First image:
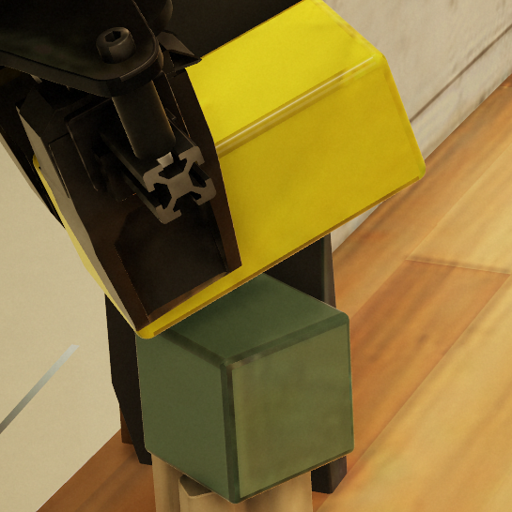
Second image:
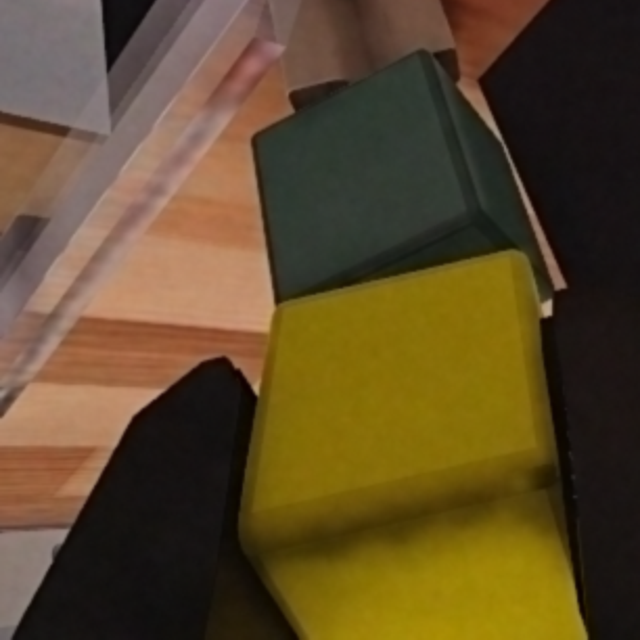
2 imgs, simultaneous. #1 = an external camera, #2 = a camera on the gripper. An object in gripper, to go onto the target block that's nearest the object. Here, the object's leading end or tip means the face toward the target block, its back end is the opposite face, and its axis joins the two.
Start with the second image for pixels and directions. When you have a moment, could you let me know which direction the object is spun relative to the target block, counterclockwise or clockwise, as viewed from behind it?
Clockwise

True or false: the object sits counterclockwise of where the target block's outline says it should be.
False.

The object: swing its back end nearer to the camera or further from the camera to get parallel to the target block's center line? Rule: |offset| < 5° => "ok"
Further

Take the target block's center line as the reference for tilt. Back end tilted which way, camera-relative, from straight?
Toward the camera.

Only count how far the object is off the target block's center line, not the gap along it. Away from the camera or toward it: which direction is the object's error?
Away from the camera.

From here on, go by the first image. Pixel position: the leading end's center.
(257, 224)

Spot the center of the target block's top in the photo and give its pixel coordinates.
(240, 312)

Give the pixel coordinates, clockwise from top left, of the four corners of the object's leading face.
(85, 270), (361, 110), (432, 177), (145, 346)

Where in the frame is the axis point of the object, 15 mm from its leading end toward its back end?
(230, 162)

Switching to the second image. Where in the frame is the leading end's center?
(460, 442)

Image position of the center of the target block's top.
(427, 307)

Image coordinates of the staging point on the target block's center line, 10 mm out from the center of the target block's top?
(446, 375)

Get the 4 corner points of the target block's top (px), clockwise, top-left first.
(270, 317), (481, 214), (561, 299), (384, 383)

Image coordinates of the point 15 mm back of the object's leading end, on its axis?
(468, 553)

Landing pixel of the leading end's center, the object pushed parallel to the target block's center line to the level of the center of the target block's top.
(428, 321)

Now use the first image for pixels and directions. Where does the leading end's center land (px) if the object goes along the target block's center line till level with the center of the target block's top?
(262, 309)

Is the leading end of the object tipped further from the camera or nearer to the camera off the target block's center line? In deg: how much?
15° further

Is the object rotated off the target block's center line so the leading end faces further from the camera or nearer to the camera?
Further

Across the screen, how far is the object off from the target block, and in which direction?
4.0 mm to the right
